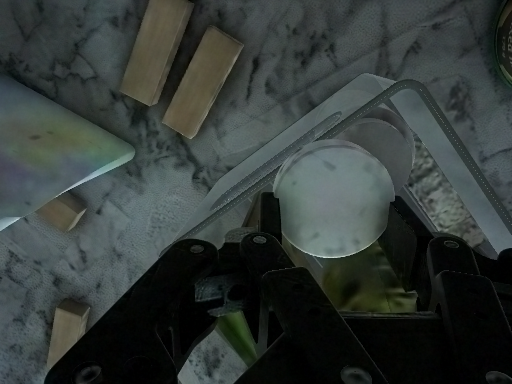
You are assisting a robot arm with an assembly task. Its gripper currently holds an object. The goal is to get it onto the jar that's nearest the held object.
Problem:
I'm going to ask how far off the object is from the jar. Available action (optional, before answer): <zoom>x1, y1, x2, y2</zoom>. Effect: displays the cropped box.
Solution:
<zoom>180, 60, 480, 360</zoom>
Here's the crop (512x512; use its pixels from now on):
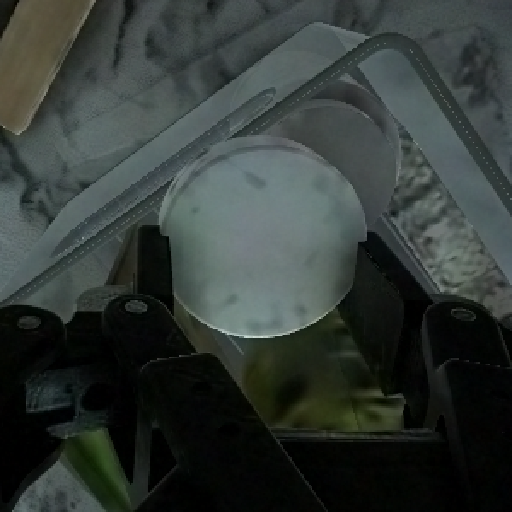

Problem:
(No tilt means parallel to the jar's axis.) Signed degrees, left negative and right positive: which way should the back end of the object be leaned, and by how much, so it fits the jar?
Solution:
-7°

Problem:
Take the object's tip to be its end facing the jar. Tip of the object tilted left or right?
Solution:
Left

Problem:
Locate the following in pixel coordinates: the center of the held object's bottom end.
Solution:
[253, 228]

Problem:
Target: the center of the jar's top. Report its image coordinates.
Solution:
[322, 177]

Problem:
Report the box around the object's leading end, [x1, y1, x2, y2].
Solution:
[158, 135, 350, 315]

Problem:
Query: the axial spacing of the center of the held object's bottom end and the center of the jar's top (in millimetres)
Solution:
34.5 mm

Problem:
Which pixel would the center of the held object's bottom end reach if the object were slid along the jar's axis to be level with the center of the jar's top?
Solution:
[249, 187]

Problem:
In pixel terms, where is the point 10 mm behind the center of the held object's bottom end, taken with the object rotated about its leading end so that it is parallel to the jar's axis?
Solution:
[255, 243]

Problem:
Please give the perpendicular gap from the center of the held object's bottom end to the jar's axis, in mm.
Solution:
20.9 mm
